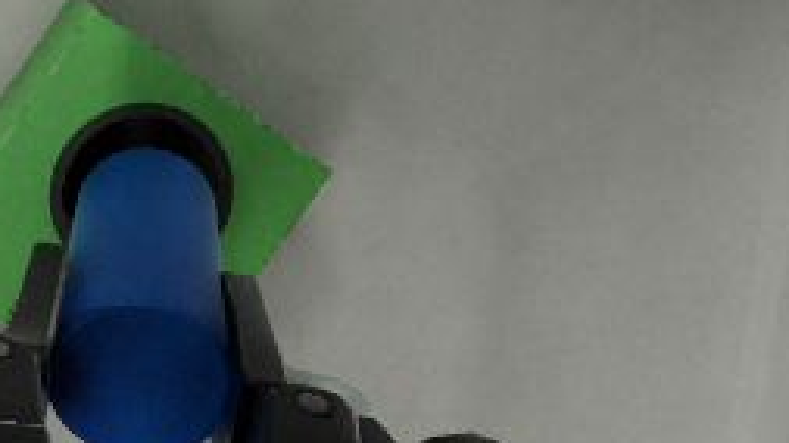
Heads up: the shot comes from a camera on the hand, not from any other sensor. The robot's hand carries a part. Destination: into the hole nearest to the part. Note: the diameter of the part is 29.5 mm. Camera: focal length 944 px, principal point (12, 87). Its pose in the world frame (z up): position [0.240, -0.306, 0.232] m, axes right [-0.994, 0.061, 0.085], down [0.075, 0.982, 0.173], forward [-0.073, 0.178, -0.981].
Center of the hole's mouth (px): (141, 194)
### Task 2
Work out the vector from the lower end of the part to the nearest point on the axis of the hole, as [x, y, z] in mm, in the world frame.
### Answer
[-0.2, -2.1, 0.0]
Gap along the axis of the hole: 4 mm
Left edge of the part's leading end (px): (77, 203)
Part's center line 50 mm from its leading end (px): (139, 344)
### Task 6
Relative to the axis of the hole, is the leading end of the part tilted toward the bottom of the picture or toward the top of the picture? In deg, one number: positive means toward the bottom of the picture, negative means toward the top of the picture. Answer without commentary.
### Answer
-9
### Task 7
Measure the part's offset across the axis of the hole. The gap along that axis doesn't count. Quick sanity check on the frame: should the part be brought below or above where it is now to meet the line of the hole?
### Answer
Above
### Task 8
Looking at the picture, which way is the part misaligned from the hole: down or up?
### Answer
Down
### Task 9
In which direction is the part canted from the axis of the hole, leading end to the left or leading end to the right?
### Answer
Right
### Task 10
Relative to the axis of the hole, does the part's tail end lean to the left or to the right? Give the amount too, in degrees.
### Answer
Left, 14 degrees
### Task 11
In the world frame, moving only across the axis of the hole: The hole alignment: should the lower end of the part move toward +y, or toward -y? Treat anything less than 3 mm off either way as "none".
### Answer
none
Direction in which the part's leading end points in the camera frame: [0.15, -0.33, 0.93]
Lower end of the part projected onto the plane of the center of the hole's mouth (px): (141, 203)
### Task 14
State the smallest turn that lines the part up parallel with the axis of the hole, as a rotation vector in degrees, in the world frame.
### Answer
[9, -14, 0]
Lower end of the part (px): (145, 209)
